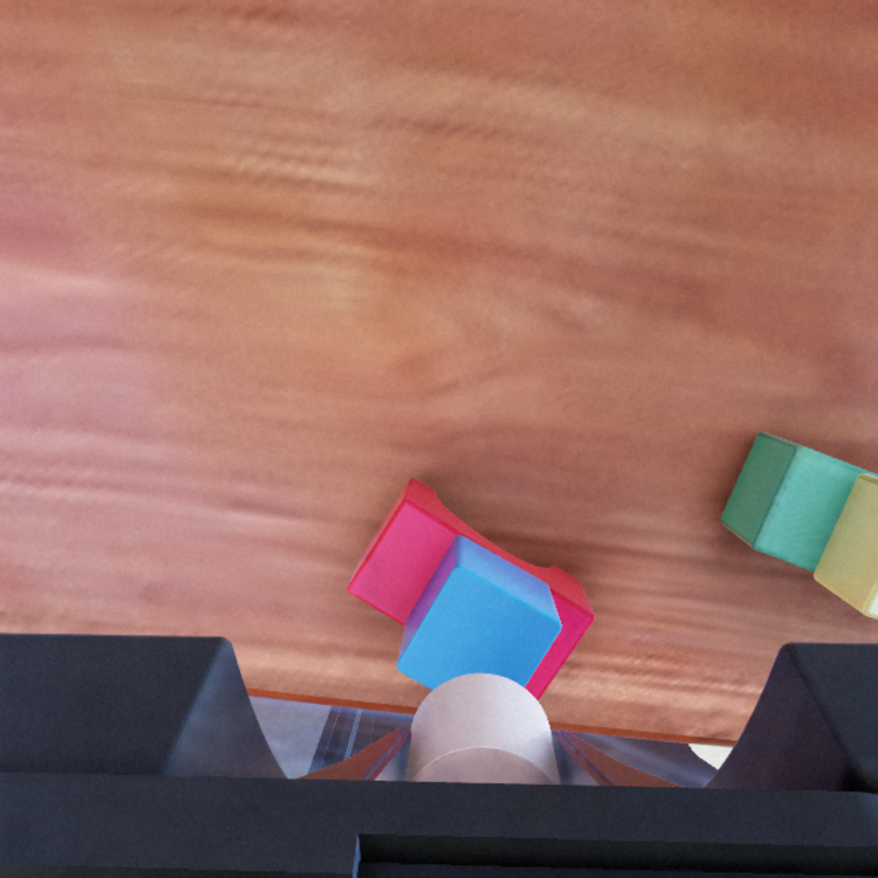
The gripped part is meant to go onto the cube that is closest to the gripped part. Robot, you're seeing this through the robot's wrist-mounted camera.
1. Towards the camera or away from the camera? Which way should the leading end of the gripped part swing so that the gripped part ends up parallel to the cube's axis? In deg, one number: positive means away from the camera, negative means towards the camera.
-1
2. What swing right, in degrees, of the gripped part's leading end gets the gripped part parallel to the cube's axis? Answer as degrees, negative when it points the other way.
0
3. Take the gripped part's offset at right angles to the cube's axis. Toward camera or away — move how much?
9.1 mm toward the camera.
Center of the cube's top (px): (478, 647)
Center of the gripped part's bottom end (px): (480, 739)
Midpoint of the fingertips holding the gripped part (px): (475, 747)
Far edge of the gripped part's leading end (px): (482, 804)
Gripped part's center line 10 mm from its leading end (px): (481, 765)
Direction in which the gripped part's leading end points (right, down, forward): [0.04, -0.13, 0.99]
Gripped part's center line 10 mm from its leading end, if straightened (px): (481, 765)
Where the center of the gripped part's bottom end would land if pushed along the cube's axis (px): (478, 684)
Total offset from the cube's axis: 0.0091 m
